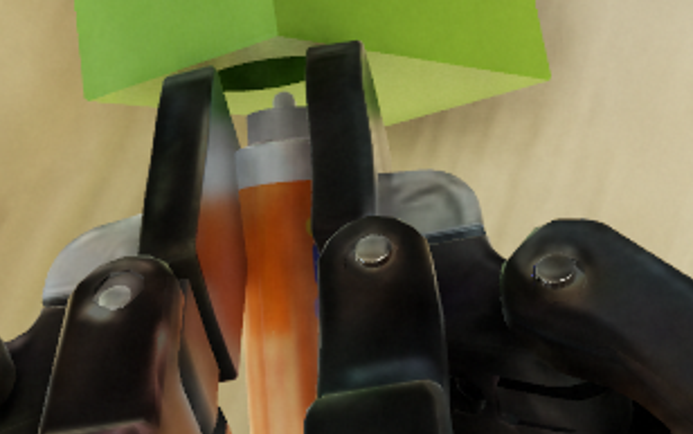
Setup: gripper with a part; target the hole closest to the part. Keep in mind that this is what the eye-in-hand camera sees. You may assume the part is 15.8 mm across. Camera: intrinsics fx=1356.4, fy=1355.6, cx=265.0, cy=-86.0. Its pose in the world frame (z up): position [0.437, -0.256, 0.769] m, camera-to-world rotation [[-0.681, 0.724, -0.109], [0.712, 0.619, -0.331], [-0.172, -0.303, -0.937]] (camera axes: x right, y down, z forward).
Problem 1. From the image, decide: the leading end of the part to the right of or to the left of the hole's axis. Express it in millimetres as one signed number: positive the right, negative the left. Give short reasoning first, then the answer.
Leading end at (283, 91), hole at (267, 74)
Gap along the axis ≈ 3.8 mm
Pushed straight in, it lands at (279, 65)
Its miss has a component of 12.9 px to the right
Scale that way ≈ 7.04 px/mm
Offset = 12.9 / 7.04 = 1.8 mm
Answer: 1.8
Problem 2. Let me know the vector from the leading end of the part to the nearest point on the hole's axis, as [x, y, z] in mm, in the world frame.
[2.0, -1.5, -4.7]
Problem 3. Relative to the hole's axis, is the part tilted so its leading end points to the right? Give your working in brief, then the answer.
Leading end at (283, 91)
30 mm back along its center line: (301, 314)
If it were straight, that would be at (316, 312)
The difference has a component of 15.0 px to the left
At about 7.56 px/mm, that's 15.0 / 7.56 = 2.0 mm
Its back end leans asin(2.0 / 30) = 4° that way, so its leading end points to the right
Answer: Yes
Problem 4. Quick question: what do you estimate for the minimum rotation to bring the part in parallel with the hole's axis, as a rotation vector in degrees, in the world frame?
[0, 0, 4]
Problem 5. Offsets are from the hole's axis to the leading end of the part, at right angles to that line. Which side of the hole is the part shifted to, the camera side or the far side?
The camera side, 5.0 mm.
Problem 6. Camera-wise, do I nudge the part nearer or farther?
farther
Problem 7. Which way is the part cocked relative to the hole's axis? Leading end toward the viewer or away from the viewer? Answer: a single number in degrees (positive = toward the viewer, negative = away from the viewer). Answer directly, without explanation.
0
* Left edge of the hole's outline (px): (199, 84)
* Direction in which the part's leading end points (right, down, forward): [-0.08, -0.94, 0.32]
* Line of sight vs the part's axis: 79°
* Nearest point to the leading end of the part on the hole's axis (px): (271, 100)
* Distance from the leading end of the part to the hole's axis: 5.4 mm
